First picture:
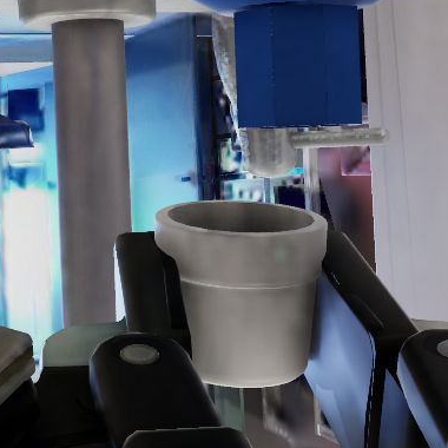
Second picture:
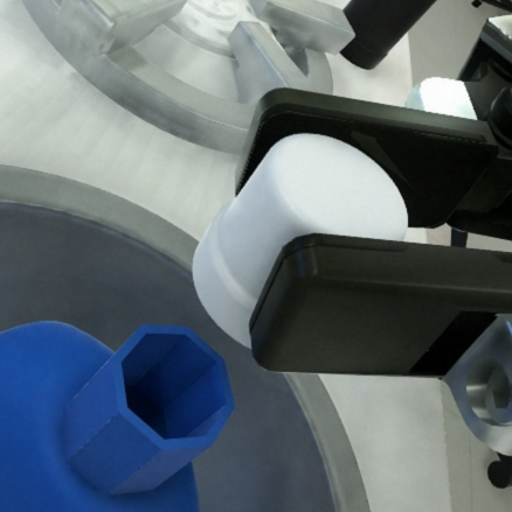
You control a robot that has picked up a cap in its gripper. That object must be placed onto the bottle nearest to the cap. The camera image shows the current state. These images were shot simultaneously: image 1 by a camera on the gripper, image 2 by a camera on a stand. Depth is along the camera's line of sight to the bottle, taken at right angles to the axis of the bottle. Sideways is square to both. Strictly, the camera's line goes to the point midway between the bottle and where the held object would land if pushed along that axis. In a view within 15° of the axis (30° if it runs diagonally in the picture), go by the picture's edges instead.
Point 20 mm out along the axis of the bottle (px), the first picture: (304, 253)
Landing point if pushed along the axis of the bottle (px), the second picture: (225, 326)

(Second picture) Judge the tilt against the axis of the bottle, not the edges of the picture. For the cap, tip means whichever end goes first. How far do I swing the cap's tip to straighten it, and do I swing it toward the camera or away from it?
5°, toward the camera

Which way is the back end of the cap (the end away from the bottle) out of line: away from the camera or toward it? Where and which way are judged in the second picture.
Toward it
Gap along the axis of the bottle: 13.1 mm
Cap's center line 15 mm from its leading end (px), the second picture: (315, 224)
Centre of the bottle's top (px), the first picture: (298, 127)
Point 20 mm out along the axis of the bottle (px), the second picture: (250, 317)

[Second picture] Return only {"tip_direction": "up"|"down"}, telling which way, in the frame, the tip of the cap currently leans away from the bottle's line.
{"tip_direction": "down"}

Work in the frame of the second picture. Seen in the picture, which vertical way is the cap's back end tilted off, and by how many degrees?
Up, 9°
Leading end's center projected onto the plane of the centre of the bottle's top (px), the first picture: (236, 128)
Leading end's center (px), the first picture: (240, 216)
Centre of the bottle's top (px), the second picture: (175, 383)
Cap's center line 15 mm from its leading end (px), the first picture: (237, 313)

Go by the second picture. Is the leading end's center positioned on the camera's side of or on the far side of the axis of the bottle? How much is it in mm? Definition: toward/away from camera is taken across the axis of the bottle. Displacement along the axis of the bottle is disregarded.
14.7 mm to the far side
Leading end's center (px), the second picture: (270, 285)
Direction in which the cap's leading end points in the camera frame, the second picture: [-0.45, 0.66, 0.60]

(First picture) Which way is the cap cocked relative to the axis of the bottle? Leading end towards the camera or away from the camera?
Towards

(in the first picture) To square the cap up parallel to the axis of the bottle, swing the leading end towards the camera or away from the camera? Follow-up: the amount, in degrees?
9° away

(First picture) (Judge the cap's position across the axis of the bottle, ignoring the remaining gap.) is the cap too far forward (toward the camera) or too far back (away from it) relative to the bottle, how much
too far forward, 11.3 mm
